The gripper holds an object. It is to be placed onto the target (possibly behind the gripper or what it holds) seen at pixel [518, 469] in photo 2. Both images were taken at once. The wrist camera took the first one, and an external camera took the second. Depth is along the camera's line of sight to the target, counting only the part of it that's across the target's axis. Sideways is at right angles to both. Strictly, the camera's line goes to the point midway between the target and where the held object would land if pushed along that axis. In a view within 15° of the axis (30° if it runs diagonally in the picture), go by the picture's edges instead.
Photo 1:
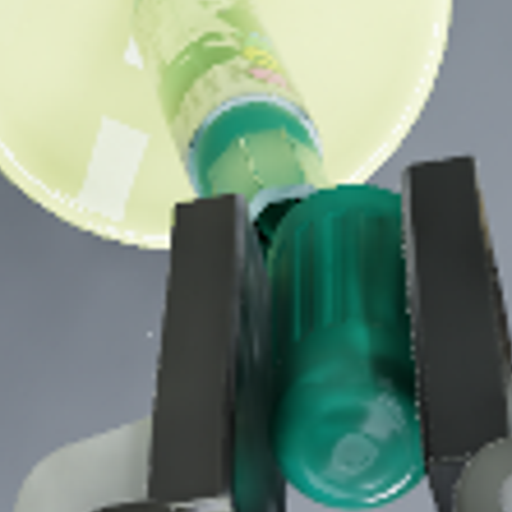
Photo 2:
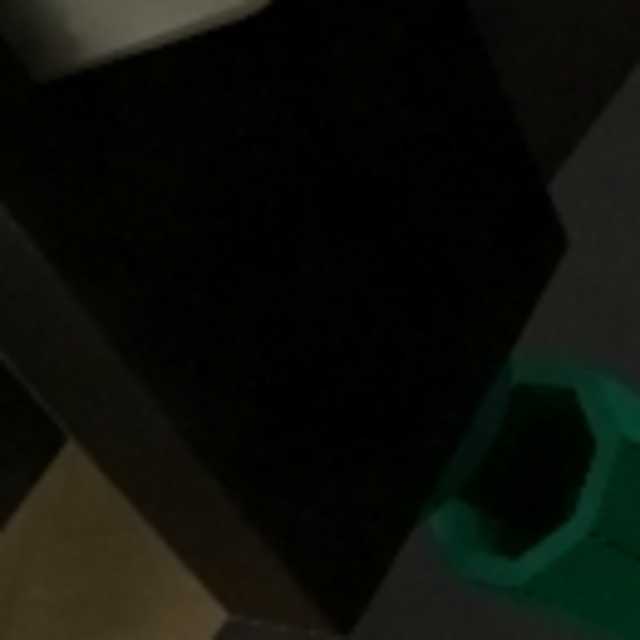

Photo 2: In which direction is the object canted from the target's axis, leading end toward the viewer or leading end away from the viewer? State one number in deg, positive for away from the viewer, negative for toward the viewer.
+8
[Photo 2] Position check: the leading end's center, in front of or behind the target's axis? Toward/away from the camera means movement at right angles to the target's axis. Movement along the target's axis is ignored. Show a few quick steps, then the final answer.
Photo 2: leading end at (361, 406), target at (518, 469)
Photo 1: leading end at (355, 259), target at (290, 242)
Let g be the gap along the axis, d the offset away from photo 2's camera, and s the offset downward in photo 2
s ≈ 0.9 mm
In photo 2 it looks 8.6 mm out along the axis: 0.71 g + 0.71 d - 0.01 s = 8.6
In photo 1 it looks 5.3 mm across the axis (right is positive): 0.86 d + 0.5 s = 5.3
Solving: g = 6.5 mm, d = 5.6 mm
=> behind
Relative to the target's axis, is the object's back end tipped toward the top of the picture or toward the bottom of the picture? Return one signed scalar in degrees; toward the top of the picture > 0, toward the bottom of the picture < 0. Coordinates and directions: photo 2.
+10
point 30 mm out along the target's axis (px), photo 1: (337, 350)
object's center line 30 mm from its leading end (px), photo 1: (355, 427)
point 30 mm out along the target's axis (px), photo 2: (21, 203)
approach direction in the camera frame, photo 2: [0.59, 0.29, 0.75]
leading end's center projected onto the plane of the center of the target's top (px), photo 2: (446, 450)
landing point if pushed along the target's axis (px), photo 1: (344, 238)
